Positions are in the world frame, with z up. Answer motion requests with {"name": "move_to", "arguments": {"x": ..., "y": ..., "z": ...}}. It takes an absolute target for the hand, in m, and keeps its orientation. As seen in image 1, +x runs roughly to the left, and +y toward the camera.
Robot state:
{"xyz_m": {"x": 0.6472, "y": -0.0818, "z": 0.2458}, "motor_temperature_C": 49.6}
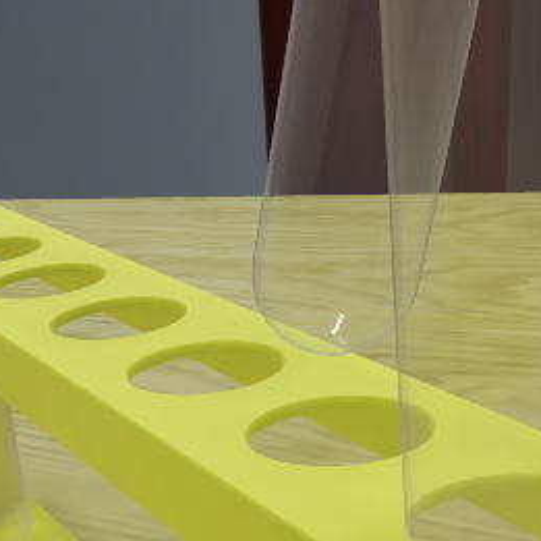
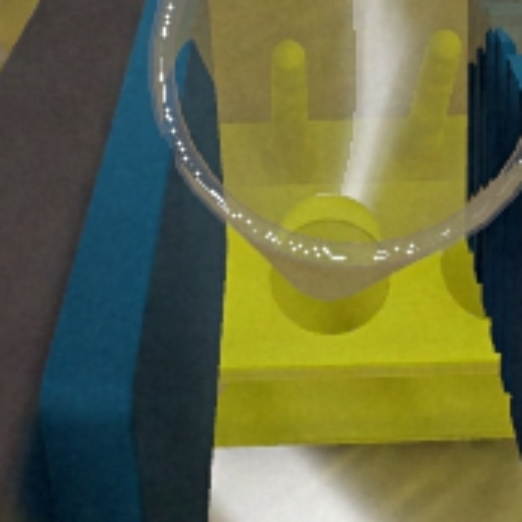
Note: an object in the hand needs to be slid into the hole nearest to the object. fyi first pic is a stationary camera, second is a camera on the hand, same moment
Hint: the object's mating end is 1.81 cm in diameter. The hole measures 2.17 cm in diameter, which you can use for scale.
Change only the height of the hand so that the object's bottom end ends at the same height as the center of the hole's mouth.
{"name": "move_to", "arguments": {"x": 0.6472, "y": -0.0818, "z": 0.2358}}
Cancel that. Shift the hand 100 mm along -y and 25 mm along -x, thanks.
{"name": "move_to", "arguments": {"x": 0.6222, "y": -0.1818, "z": 0.2458}}
